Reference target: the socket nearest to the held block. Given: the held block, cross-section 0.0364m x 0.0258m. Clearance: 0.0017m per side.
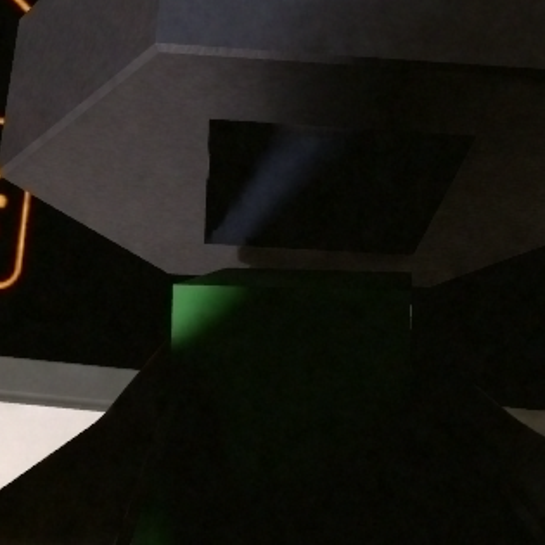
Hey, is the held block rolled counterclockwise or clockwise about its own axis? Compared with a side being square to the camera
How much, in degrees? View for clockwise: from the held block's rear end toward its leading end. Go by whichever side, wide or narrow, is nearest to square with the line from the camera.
counterclockwise, 5°
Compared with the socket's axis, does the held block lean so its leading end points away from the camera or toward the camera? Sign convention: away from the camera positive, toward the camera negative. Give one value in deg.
-22
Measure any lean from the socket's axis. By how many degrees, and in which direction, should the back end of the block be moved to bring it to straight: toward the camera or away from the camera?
22°, toward the camera
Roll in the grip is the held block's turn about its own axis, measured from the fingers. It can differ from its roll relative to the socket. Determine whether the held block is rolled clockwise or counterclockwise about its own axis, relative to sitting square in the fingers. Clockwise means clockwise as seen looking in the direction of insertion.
counterclockwise
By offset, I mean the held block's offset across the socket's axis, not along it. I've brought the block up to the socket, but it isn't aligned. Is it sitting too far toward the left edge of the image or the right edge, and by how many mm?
The left edge, 2.0 mm
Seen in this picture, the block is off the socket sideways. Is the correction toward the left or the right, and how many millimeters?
Toward the right, 2.0 mm
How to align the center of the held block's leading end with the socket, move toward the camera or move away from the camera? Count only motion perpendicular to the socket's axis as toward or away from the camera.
toward
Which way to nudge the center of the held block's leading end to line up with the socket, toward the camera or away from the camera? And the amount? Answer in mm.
toward, 4.1 mm
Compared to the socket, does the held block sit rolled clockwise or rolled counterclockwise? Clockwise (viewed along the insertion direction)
counterclockwise
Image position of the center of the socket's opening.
(324, 196)
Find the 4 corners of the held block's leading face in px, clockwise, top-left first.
(172, 284), (226, 267), (411, 272), (411, 290)
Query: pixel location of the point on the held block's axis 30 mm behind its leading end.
(300, 525)
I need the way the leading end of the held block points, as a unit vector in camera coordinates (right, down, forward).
[0.02, -1.00, 0.07]
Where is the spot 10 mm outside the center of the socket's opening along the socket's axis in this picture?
(323, 273)
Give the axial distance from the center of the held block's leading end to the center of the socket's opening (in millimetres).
9.2 mm
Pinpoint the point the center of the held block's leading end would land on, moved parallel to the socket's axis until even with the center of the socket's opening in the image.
(308, 207)
